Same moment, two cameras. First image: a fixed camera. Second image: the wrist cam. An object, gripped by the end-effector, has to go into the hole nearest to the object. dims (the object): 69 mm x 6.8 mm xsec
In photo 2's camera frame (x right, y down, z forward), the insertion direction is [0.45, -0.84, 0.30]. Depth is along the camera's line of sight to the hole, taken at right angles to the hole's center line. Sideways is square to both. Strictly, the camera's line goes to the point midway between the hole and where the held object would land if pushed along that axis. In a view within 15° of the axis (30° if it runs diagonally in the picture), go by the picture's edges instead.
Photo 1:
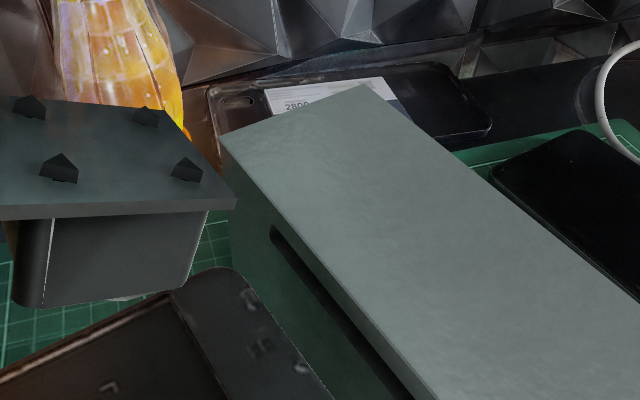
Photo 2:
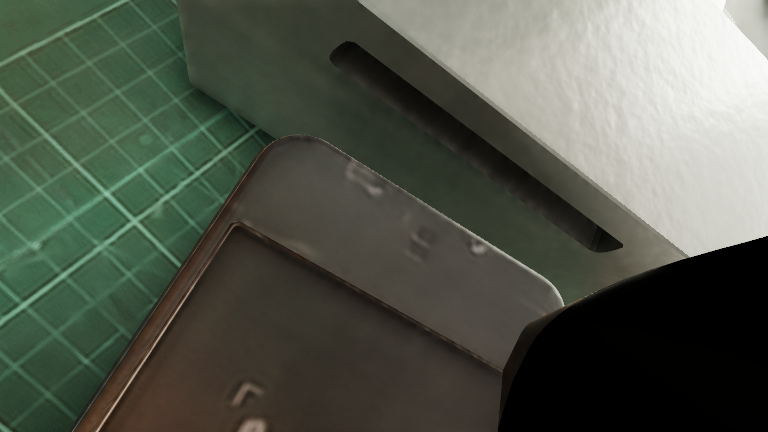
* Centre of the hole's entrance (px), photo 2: (488, 161)

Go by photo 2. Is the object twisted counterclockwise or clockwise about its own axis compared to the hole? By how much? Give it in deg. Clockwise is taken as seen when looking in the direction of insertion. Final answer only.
5° counterclockwise

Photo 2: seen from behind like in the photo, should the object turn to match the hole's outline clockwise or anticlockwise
clockwise
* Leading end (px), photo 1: (293, 341)
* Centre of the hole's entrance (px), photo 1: (339, 317)
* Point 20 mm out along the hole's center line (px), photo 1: (275, 356)
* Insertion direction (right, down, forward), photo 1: [0.82, -0.38, 0.43]

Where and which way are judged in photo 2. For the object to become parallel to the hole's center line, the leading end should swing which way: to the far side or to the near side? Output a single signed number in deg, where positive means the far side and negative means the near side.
0
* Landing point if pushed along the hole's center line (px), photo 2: (463, 159)
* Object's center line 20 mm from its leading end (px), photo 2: (393, 303)
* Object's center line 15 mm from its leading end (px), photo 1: (243, 372)
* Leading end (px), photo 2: (438, 210)
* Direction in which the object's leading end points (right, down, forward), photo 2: [0.45, -0.84, 0.30]

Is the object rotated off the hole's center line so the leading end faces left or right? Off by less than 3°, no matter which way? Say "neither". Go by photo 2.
neither
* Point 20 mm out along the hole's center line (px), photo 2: (447, 249)

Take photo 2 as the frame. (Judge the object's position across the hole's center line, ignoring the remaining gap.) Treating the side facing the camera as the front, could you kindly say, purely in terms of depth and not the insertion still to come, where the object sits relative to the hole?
Behind it
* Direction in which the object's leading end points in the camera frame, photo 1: [0.82, -0.39, 0.42]
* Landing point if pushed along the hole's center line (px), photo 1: (331, 318)
